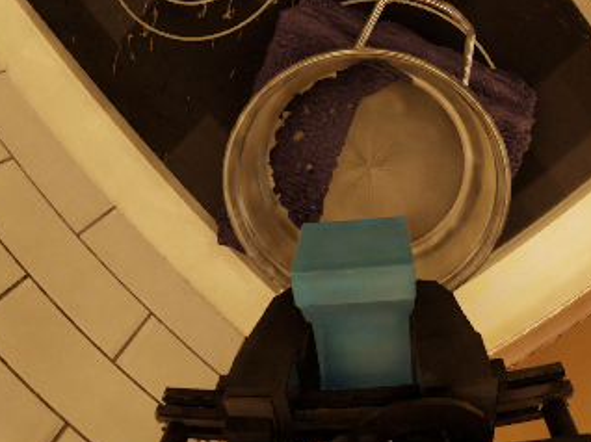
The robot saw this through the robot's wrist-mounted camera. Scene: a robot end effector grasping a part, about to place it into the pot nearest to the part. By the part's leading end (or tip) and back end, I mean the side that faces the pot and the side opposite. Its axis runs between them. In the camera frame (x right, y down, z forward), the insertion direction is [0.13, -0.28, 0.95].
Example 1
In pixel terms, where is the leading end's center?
x=362, y=308
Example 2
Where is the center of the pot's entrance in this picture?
x=363, y=198
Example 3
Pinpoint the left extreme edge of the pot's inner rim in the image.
x=227, y=177
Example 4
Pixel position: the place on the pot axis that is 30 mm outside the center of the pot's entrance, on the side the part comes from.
x=356, y=241
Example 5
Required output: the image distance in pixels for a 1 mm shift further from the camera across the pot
2.8
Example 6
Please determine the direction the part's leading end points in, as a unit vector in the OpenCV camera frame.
[0.05, -0.27, 0.96]
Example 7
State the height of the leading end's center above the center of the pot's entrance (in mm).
24.9 mm
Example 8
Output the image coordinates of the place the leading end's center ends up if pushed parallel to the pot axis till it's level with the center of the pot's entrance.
x=367, y=267
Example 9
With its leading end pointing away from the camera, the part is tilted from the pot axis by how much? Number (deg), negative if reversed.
1
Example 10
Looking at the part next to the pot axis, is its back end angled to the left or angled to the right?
right
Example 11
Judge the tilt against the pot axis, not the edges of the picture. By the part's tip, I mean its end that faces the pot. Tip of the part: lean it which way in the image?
Right
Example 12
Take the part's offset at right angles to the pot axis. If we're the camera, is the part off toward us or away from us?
away from us
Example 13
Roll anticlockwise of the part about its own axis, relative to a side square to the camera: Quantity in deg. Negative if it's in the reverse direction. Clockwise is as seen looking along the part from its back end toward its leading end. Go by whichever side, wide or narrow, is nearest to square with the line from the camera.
4
